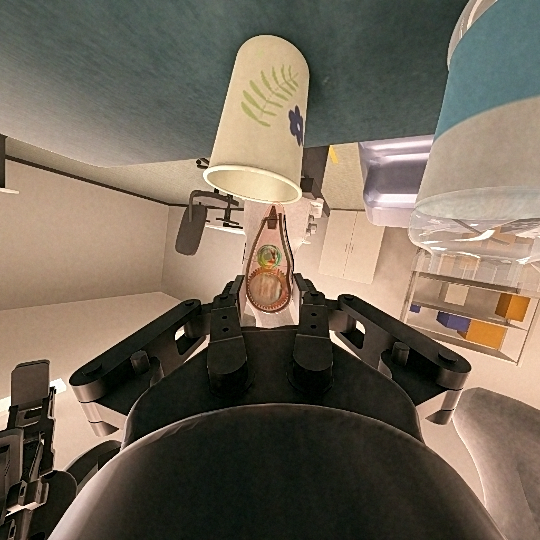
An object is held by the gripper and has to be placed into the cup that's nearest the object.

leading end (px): x=277, y=202
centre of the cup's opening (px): x=255, y=190
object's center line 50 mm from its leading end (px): x=273, y=266
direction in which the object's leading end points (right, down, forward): [0.07, -0.99, -0.13]
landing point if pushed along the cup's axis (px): x=278, y=194

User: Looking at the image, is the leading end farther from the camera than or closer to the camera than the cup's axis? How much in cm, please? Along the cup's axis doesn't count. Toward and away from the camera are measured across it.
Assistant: Hard to tell from this view: probably between 1.10 cm closer and 0.00 cm. A closer look or another angle would help.

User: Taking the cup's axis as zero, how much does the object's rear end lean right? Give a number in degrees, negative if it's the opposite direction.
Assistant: 6

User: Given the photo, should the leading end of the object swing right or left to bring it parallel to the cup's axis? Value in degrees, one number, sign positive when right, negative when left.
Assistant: 6
